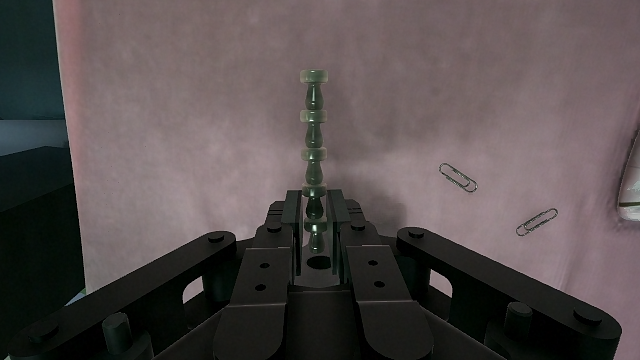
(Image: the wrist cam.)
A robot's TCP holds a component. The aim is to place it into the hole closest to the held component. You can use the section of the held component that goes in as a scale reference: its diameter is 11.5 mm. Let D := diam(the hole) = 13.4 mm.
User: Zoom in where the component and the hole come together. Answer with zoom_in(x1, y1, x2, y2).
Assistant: zoom_in(250, 160, 390, 300)
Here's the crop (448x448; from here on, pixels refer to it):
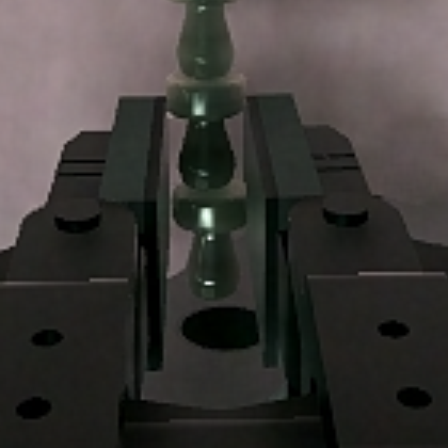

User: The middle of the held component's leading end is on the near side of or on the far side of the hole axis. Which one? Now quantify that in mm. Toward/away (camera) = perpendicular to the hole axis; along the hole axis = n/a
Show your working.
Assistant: Leading end at x=213, y=292, hole at x=226, y=327
Gap along the axis ≈ 5.6 mm
Pushed straight in, it lands at x=213, y=327
Its miss has a component of 0.0 px to the near side
Scale that way ≈ 3.3 px/mm
Offset = 0.0 / 3.3 = 0.0 mm
=> 0.0 mm

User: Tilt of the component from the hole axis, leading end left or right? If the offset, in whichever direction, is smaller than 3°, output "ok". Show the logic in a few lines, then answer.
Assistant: Leading end at x=213, y=292
30 mm back along its center line: x=210, y=93
If it were straight, that would be at x=214, y=95
The difference has a component of 3.8 px left
At about 7.17 px/mm, that's 3.8 / 7.17 = 0.5 mm
Its rear end leans asin(0.5 / 30) = 1° that way, so its leading end points right
=> ok

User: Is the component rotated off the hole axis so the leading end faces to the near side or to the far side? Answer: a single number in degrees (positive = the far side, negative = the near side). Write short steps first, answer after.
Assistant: If it were straight, the component would be seen about 63° from end-on
It's seen about 66° from end-on
Its rear end leans 66 - 63 = 3° to the far side, so its leading end points to the near side
=> -3
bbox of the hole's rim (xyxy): [180, 306, 271, 350]
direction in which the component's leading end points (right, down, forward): [0.01, 0.97, 0.22]
